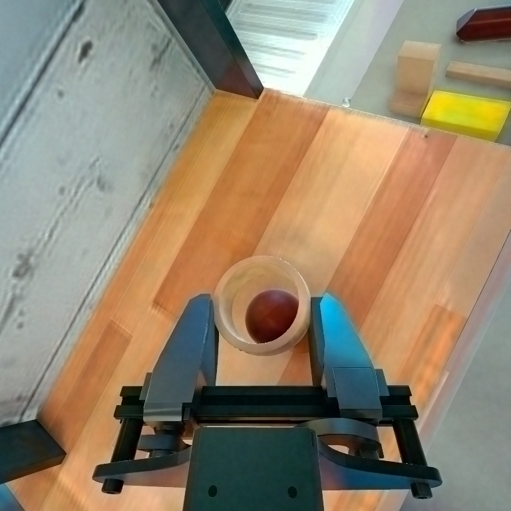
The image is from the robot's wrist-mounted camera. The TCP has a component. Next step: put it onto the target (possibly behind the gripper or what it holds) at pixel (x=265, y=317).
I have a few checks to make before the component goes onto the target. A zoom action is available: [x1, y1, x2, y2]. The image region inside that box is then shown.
[210, 260, 340, 390]
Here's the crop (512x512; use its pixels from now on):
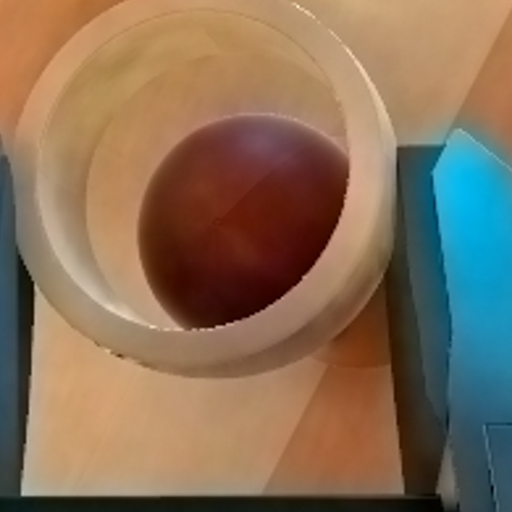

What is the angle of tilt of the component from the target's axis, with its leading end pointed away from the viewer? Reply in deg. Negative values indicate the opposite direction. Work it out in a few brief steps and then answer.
Leading end at (224, 193)
10 mm back along its center line: (201, 174)
If it were straight, that would be at (194, 185)
The difference has a component of 4.0 px toward the viewer
At about 8.72 px/mm, that's 4.0 / 8.72 = 0.5 mm
Its tail end leans asin(0.5 / 10) = 3° that way, so its leading end points away from the viewer
So: 3

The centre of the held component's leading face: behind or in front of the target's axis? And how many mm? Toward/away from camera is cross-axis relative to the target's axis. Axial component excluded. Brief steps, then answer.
Leading end at (224, 193), target at (216, 225)
Gap along the axis ≈ 3.8 mm
Pushed straight on, it lands at (234, 195)
Its miss has a component of 11.7 px toward the viewer
Scale that way ≈ 8.08 px/mm
Offset = 11.7 / 8.08 = 1.4 mm
So: In front, 1.4 mm

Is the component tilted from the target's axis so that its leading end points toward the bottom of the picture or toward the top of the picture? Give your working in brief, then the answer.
Leading end at (224, 193)
10 mm back along its center line: (201, 174)
If it were straight, that would be at (194, 185)
The difference has a component of 12.3 px toward the top of the picture
At about 9.38 px/mm, that's 12.3 / 9.38 = 1.3 mm
Its tail end leans asin(1.3 / 10) = 7° that way, so its leading end points toward the bottom of the picture
So: Down

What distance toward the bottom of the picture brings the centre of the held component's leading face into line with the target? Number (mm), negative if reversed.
3.8

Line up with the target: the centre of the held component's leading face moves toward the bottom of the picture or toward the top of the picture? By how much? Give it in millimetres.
Down, 3.8 mm

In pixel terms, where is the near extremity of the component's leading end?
(400, 231)

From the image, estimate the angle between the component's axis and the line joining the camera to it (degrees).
18°

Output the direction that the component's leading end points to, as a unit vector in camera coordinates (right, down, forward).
[0.28, 0.35, 0.90]

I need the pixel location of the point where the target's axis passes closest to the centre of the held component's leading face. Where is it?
(205, 223)

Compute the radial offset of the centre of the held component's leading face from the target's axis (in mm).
4.0 mm
